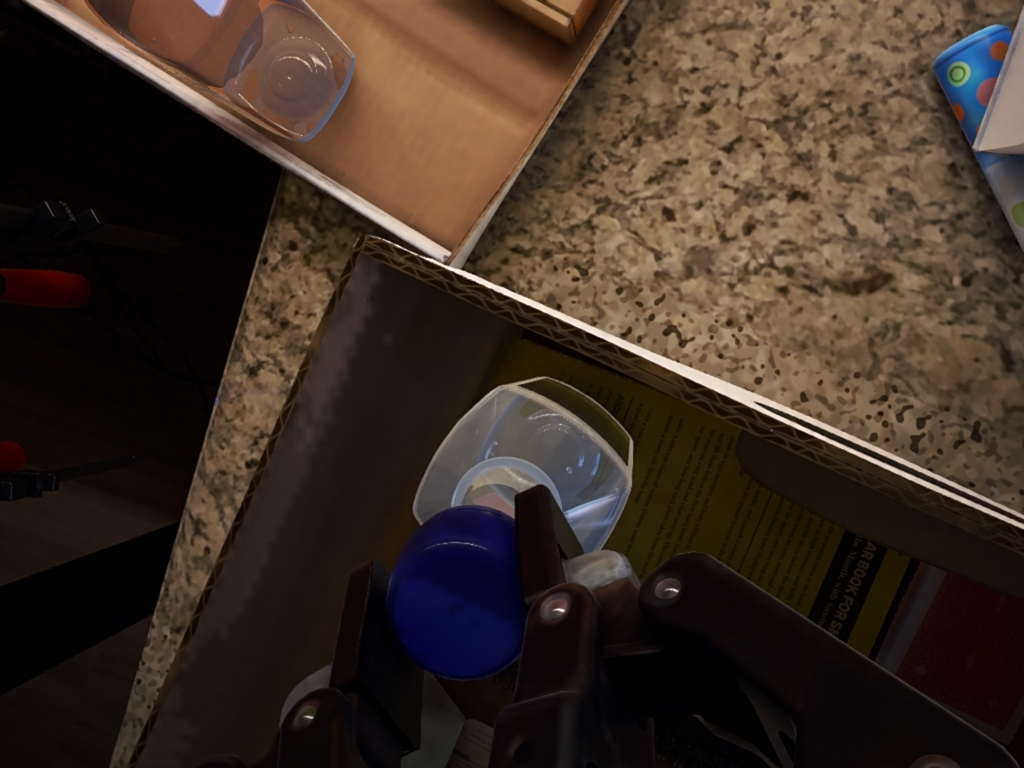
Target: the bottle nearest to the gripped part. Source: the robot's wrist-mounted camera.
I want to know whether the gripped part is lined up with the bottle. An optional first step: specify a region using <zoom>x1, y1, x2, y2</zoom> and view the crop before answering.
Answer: <zoom>380, 450, 640, 710</zoom>
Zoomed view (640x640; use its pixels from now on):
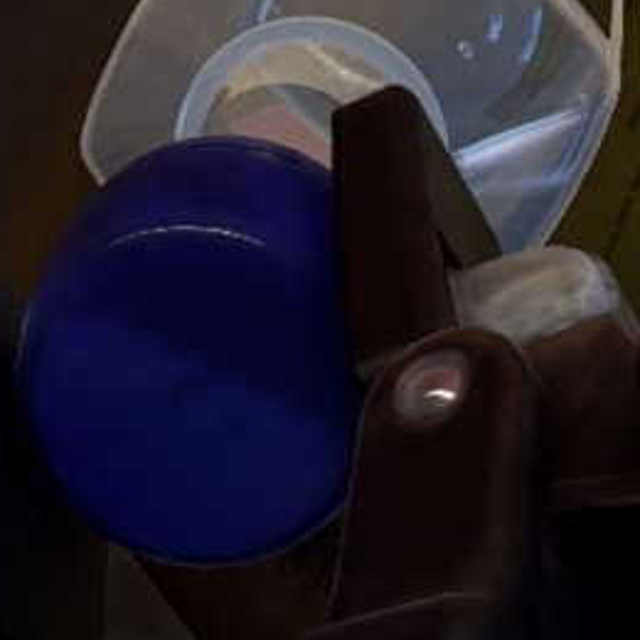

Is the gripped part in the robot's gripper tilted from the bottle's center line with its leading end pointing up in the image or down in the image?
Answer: up

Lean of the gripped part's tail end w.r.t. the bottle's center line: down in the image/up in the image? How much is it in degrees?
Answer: down, 7°

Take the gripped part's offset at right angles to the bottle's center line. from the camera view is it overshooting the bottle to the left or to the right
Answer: to the right

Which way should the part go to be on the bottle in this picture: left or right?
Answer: left

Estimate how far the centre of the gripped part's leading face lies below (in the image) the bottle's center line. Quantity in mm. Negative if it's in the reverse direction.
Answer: 0
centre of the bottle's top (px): (284, 186)
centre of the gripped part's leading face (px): (231, 295)
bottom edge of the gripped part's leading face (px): (234, 456)
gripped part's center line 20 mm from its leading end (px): (198, 392)
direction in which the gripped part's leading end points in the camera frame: [0.08, -0.16, 0.98]
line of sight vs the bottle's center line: 15°
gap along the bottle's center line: 47 mm
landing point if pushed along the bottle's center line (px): (312, 188)
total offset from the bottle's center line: 3 mm
